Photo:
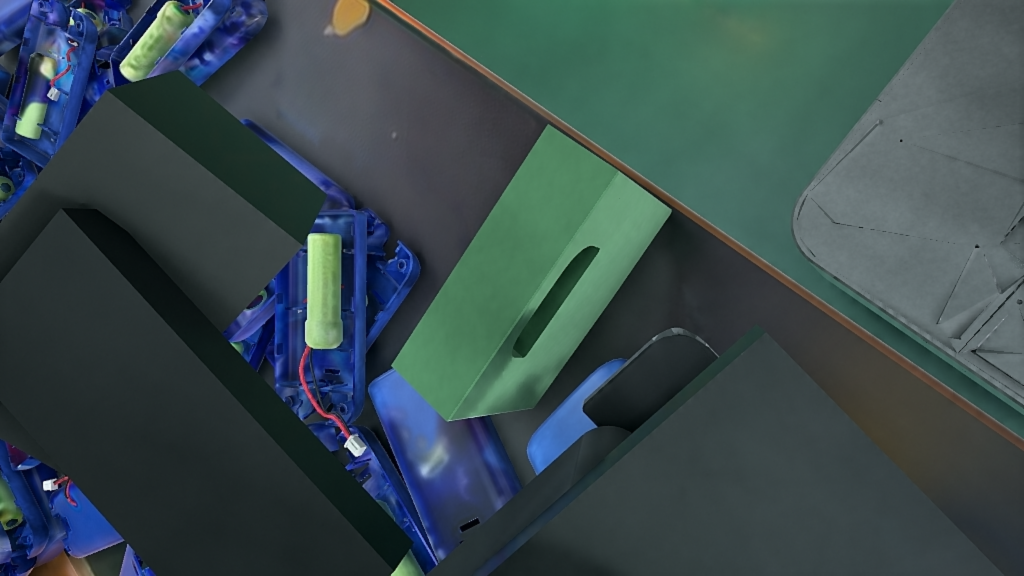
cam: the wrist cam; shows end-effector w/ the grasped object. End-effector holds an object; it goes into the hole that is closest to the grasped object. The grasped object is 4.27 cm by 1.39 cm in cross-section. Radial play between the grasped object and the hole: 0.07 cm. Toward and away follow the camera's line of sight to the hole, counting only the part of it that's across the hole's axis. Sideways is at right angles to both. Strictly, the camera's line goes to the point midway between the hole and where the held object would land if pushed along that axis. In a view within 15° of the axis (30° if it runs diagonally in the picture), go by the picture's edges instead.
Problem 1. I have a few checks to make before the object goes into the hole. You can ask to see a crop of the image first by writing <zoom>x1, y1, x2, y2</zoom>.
<zoom>380, 160, 750, 530</zoom>
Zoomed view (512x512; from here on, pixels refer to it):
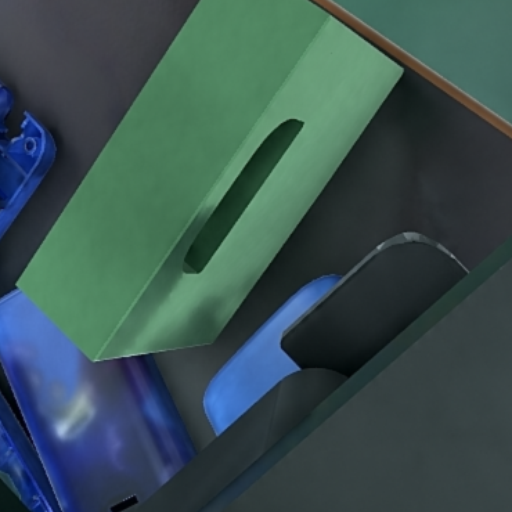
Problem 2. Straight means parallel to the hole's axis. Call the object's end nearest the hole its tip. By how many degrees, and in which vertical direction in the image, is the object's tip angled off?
13° up
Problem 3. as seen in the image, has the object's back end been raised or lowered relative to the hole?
it's been lowered.
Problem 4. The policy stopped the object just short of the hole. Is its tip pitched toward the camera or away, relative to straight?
Its tip is pitched away from the camera.
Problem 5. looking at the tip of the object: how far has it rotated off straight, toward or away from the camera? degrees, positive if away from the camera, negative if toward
+23°
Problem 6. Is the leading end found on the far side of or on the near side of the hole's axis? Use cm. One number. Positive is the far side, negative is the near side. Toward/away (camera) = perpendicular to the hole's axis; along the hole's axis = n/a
-0.48
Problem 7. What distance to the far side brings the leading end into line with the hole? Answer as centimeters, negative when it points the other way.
0.48
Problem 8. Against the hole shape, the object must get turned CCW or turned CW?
CCW
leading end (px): (269, 338)
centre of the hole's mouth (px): (238, 197)
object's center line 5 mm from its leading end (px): (279, 355)
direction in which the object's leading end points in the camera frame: [-0.36, -0.58, 0.73]
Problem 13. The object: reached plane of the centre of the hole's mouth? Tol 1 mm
no
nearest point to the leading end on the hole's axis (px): (331, 273)
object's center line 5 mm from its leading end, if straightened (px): (286, 354)
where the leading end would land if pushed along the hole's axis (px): (177, 257)
